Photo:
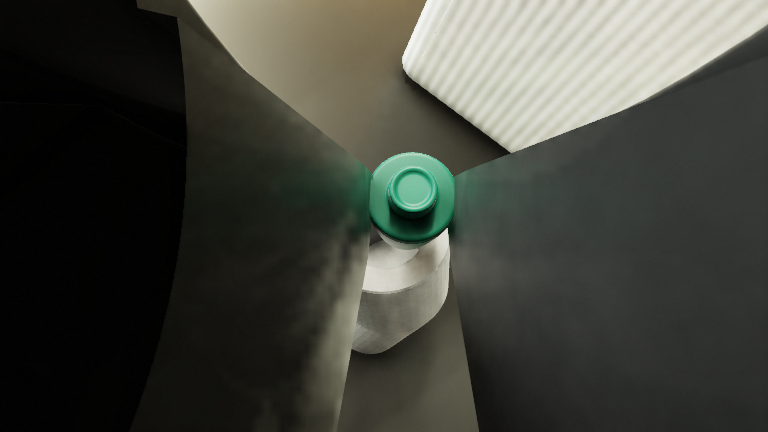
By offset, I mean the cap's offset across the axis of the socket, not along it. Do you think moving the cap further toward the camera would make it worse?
Yes

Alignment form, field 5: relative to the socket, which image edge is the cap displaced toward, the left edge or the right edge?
Right edge

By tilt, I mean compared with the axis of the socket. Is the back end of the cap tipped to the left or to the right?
right

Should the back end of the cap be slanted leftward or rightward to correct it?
It should be slanted leftward.

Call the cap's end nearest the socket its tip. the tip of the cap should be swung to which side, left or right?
right

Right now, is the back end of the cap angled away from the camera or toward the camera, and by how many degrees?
Toward the camera, 26 degrees

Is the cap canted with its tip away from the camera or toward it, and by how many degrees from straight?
Tip away from the camera, 26°
